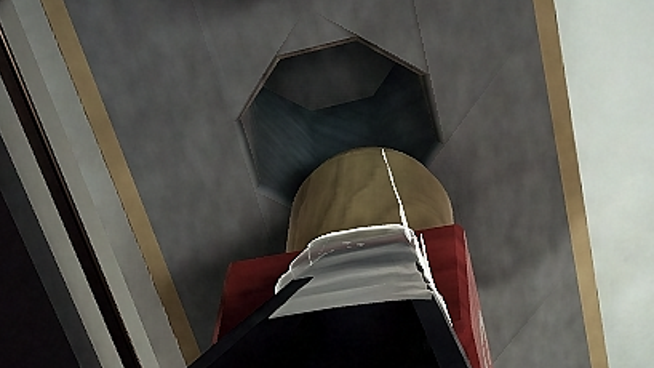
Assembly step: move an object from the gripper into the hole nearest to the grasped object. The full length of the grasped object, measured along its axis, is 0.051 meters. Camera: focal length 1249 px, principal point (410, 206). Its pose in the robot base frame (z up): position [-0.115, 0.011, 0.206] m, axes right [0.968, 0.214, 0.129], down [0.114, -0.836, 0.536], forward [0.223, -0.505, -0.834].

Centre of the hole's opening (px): (339, 133)
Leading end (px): (372, 206)
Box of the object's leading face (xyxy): [298, 142, 446, 267]
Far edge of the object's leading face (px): (382, 266)
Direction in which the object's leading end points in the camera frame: [-0.01, -0.54, 0.84]
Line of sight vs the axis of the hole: 30 degrees
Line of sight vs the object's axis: 33 degrees
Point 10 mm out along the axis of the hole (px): (345, 168)
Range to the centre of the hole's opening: 18.3 cm
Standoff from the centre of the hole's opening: 2.3 mm
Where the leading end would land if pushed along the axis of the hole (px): (370, 198)
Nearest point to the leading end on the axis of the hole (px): (341, 141)

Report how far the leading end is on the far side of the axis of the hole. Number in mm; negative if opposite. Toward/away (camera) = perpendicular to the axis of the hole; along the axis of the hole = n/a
12.1

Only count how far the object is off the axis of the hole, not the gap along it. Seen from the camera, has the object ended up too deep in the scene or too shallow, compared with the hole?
Too deep

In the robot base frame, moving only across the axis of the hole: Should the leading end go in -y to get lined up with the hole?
No

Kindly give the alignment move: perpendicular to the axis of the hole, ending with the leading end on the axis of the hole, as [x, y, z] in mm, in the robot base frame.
[-6.8, 10.4, 0.0]

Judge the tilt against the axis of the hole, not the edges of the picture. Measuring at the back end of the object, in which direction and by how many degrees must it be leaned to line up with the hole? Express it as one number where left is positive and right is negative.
-7°

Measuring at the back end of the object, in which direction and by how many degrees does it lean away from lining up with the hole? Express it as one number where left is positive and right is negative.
+7°

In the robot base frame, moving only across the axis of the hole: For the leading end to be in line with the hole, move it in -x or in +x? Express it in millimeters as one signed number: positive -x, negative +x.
6.8
